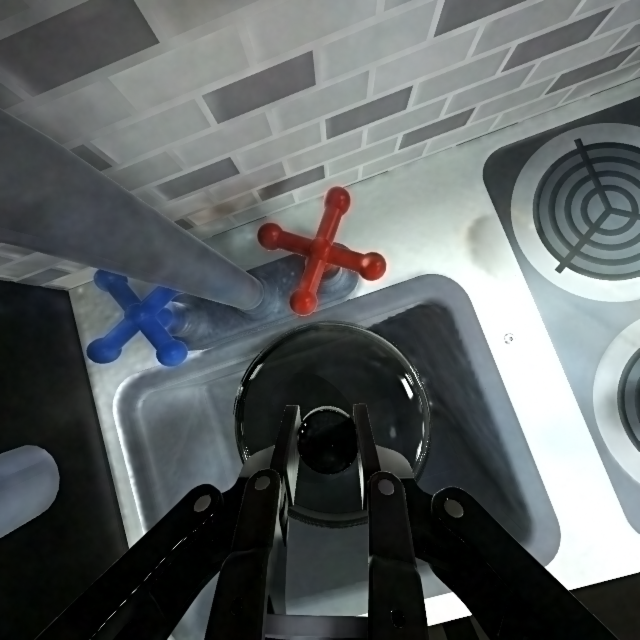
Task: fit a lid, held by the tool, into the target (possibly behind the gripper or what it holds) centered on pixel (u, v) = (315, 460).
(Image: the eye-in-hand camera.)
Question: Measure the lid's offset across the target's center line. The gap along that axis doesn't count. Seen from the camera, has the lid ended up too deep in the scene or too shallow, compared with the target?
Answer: Too shallow
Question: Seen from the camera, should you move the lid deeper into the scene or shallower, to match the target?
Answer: Deeper
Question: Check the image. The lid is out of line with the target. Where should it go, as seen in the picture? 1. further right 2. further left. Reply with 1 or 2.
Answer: 2
